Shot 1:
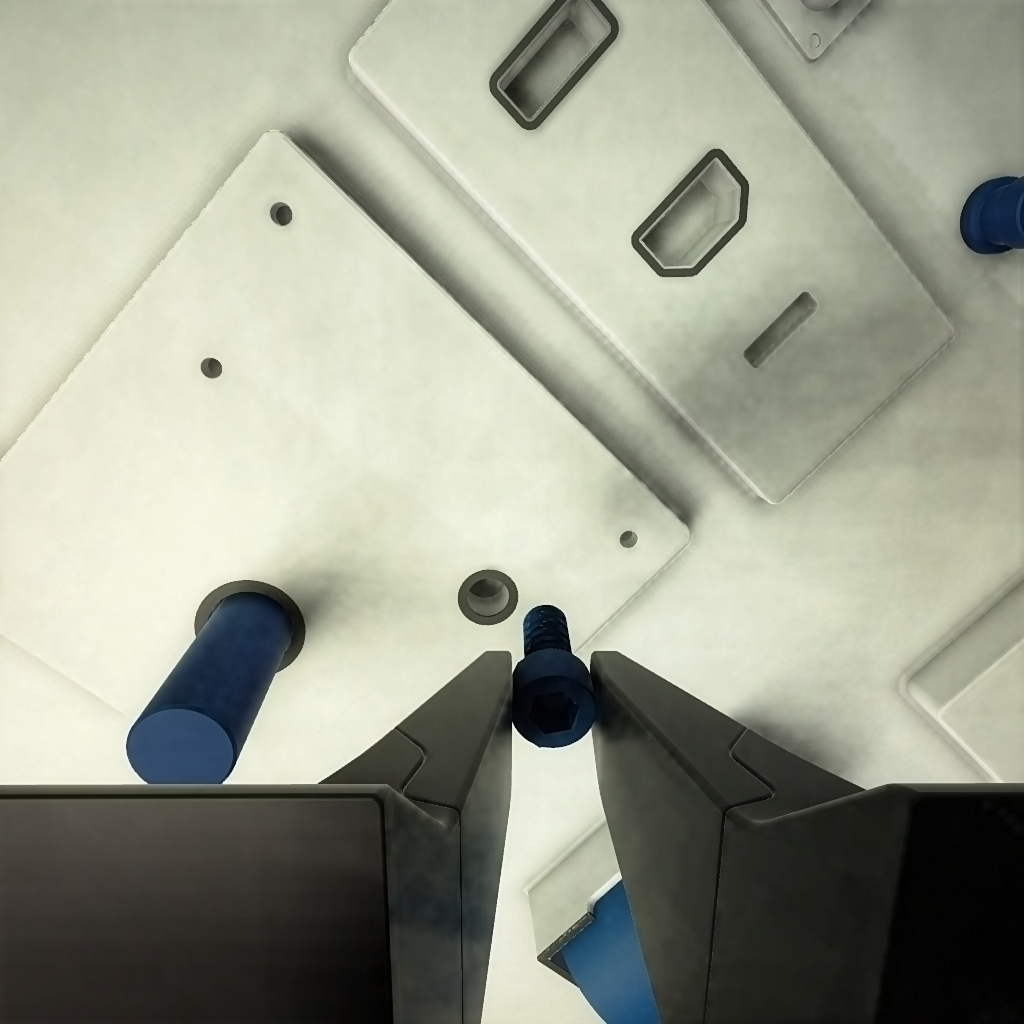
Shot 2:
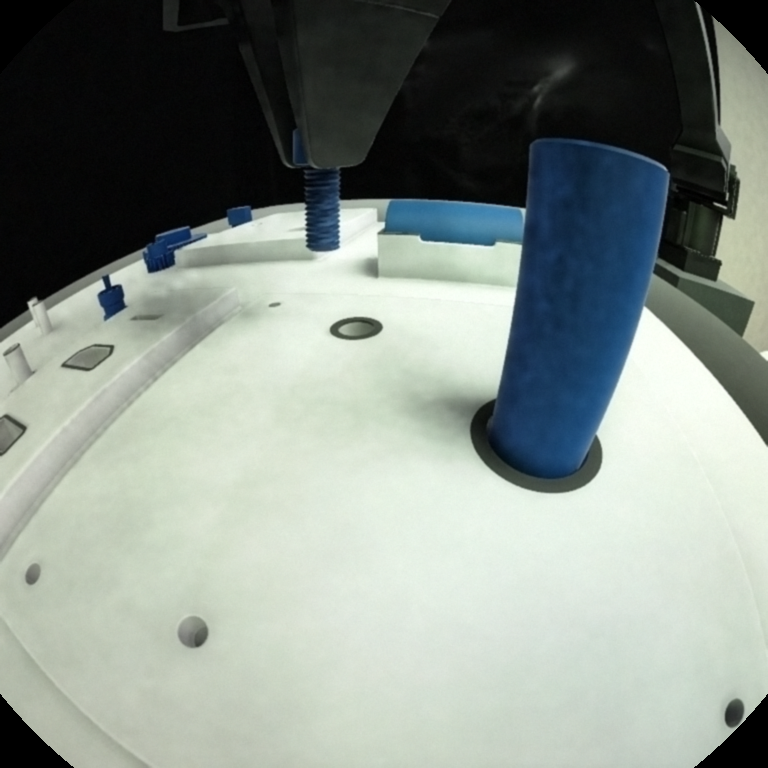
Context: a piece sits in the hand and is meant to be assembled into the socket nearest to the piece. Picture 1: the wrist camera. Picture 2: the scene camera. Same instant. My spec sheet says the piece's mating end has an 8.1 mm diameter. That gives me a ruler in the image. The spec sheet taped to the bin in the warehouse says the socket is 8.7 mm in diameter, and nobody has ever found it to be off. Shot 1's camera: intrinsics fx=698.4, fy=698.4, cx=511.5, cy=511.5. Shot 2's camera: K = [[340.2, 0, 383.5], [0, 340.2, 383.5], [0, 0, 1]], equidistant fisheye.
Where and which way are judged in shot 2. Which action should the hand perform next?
Tilt the piece's tail end 3 degrees left and 5 degrees away from the camera, pivoting on its leading end. Shift the piece 6.5 mm right and 7.3 mm towards the camera. Then slide it straight in.
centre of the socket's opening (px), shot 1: (488, 597)
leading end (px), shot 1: (544, 623)
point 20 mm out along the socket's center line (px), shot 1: (495, 642)
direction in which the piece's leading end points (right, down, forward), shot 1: [0.00, -0.31, 0.95]
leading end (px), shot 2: (322, 247)
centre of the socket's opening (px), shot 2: (356, 327)
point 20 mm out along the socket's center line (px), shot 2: (351, 245)
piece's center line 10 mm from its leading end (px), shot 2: (322, 206)
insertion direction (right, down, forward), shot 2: [0.02, 0.82, 0.57]
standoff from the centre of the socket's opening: 18.6 mm
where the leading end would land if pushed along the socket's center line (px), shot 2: (329, 317)
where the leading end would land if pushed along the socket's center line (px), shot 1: (532, 583)
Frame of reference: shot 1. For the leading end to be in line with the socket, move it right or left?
left
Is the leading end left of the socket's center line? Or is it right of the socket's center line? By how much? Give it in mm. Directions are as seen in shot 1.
9.7 mm right
